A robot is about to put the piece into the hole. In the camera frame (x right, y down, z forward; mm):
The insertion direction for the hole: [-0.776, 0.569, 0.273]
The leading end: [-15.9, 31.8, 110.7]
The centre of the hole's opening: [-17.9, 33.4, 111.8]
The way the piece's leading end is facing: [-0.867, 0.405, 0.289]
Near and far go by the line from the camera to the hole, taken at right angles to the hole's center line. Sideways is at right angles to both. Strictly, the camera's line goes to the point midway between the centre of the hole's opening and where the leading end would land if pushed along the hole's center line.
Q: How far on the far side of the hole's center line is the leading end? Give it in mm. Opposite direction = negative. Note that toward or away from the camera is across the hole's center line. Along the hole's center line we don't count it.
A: -0.3
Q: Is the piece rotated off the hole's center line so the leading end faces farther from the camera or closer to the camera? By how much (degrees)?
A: Closer, 1 deg
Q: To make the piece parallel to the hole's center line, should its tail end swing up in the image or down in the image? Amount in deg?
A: Up, 11 deg
